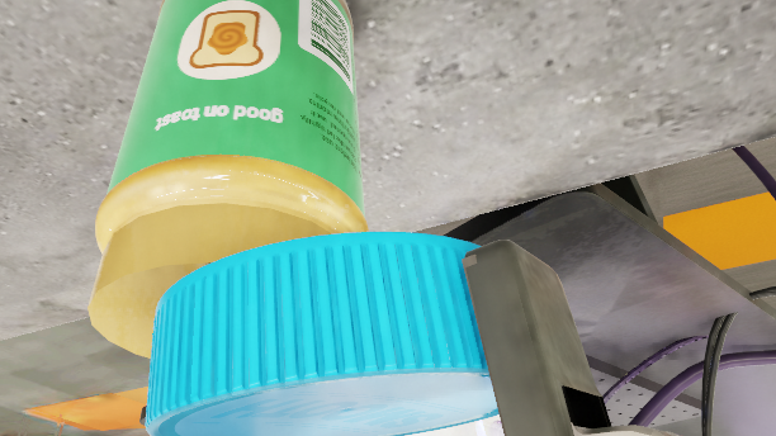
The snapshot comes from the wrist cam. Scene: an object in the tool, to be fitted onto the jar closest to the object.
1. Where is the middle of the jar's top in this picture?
(228,326)
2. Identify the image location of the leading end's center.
(337,310)
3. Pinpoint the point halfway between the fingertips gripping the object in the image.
(332,286)
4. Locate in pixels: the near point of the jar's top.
(219,261)
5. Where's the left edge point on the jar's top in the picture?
(90,324)
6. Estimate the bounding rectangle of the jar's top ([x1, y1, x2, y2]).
[89, 263, 359, 370]
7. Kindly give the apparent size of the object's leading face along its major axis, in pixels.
358
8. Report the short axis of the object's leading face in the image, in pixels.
123
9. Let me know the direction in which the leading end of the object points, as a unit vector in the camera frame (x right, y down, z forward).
[-0.10, -0.83, 0.55]
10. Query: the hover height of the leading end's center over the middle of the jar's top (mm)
7.8
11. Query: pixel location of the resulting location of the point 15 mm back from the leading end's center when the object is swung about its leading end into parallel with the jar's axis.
(339,386)
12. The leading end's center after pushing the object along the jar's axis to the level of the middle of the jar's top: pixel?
(336,276)
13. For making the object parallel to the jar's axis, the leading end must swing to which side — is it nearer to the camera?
no
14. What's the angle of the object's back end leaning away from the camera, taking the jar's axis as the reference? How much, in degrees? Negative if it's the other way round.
5
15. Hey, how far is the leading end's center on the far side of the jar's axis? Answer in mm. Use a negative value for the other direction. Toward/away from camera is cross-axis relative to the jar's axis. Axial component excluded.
-28.5
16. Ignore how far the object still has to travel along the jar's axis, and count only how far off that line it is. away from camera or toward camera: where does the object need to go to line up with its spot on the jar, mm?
away from camera, 28.5 mm
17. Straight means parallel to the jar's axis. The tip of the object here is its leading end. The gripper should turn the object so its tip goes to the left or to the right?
So the tip goes to the right.
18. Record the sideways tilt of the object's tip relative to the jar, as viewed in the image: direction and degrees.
Left, 5°
